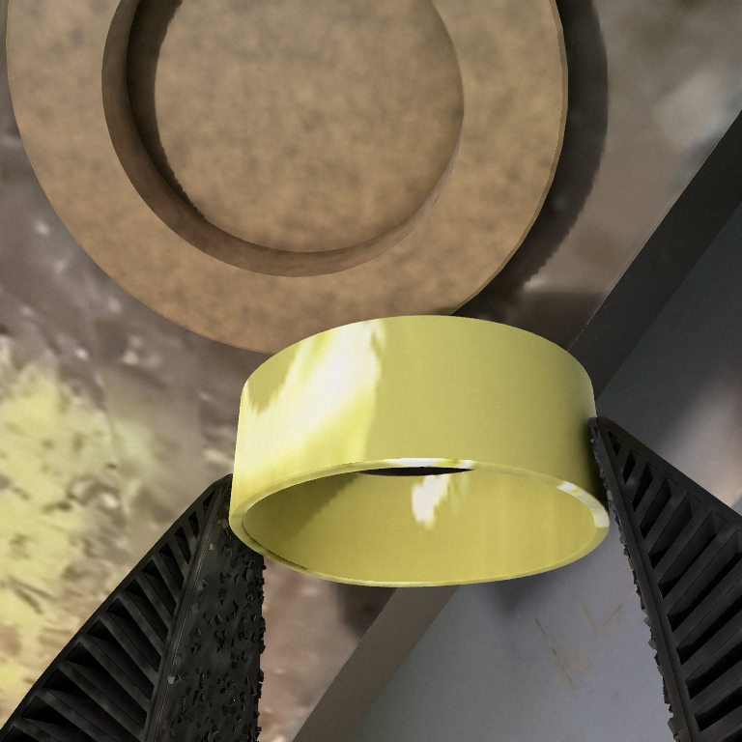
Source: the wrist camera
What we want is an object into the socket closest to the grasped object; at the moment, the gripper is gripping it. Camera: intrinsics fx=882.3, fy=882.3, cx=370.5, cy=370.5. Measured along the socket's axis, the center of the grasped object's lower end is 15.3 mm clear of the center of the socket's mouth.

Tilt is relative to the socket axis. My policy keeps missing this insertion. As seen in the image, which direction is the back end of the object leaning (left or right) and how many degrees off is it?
Right, 13 degrees
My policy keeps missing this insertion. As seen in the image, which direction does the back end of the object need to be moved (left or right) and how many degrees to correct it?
Left, 13 degrees
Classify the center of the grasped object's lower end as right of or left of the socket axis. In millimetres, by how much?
right, 32 mm
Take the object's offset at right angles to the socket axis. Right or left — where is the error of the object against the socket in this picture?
Right
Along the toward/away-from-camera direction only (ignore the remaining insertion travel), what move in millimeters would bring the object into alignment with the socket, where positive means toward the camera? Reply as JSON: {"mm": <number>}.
{"mm": 31}
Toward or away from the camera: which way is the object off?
Away from the camera
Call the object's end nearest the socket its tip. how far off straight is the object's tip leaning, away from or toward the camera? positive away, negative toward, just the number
-26°
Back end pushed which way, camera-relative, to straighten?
Toward the camera.
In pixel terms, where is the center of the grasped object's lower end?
(415, 407)
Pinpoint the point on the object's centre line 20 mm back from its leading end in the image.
(417, 534)
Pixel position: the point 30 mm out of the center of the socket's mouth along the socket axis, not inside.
(228, 179)
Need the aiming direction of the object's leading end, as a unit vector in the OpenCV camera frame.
[0.01, -0.86, 0.52]
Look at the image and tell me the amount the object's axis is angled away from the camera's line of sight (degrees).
61°
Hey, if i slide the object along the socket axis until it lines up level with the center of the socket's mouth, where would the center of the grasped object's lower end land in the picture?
(421, 357)
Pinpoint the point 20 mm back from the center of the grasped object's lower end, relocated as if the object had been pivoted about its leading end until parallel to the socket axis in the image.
(405, 490)
